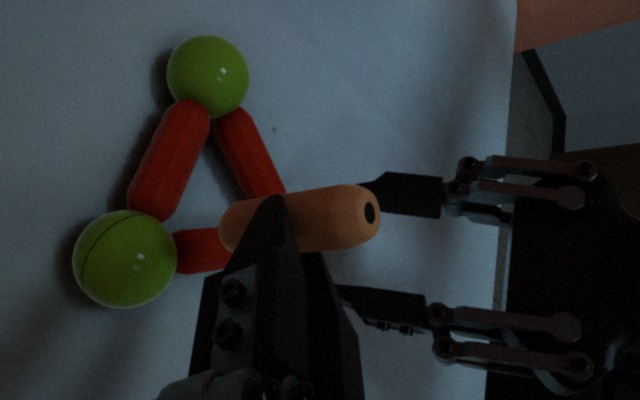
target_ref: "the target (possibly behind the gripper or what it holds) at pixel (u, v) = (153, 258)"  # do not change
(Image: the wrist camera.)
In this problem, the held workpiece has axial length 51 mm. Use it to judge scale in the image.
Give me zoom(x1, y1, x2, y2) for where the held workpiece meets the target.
zoom(30, 20, 410, 400)
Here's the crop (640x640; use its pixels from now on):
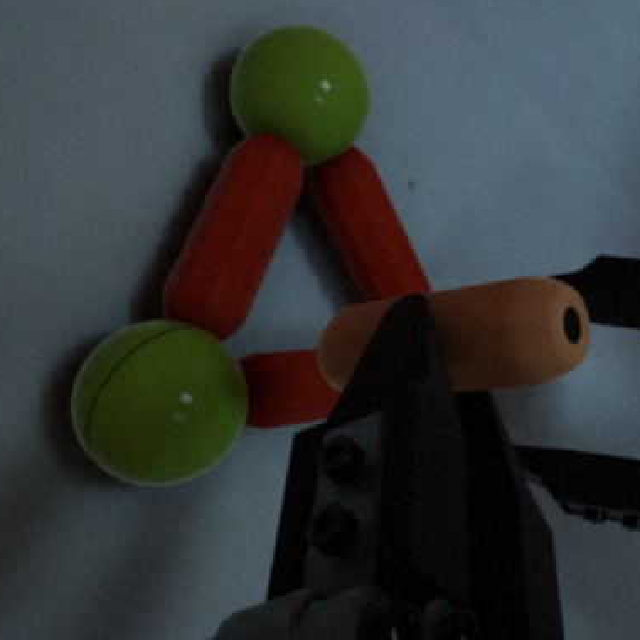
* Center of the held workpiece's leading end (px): x=338, y=354
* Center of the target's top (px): x=207, y=402
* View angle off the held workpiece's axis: 47°
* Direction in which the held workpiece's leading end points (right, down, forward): [-0.84, 0.13, 0.54]
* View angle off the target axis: 31°
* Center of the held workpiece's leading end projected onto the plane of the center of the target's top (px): x=264, y=359
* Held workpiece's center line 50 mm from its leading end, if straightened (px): x=550, y=342
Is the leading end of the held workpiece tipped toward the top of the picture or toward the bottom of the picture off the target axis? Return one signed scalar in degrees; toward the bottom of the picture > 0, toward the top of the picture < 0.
+3
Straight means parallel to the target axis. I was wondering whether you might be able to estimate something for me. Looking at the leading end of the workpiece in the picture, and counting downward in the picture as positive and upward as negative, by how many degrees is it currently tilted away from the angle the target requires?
+3°
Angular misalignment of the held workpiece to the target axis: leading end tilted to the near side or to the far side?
Near side
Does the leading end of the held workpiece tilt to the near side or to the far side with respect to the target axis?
Near side
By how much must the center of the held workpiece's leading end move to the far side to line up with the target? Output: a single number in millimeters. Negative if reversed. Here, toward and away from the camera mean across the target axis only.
-13.3
